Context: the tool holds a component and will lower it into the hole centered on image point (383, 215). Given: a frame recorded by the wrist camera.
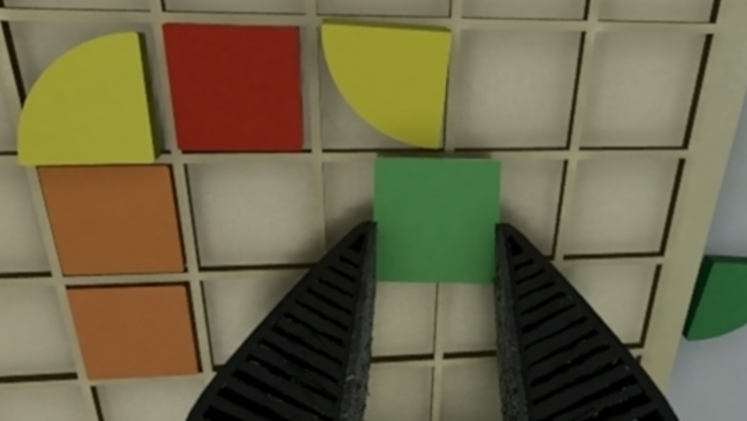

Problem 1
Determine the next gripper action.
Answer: Tilt the component's rear end 4° right and 18° to the far side, pivoting on its leading end. Shift the component 11.6 mm left and 2.9 mm to the far side. Then push it straight in.
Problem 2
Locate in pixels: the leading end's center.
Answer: (436, 218)
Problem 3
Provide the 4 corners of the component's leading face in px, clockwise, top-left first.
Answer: (376, 156), (498, 159), (494, 278), (375, 276)
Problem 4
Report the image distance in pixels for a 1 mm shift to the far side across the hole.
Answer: 3.8
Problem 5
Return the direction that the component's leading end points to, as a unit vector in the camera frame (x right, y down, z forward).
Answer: [0.00, -0.14, 0.99]
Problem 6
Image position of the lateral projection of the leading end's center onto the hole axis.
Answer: (386, 241)
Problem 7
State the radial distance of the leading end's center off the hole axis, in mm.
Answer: 12.0 mm
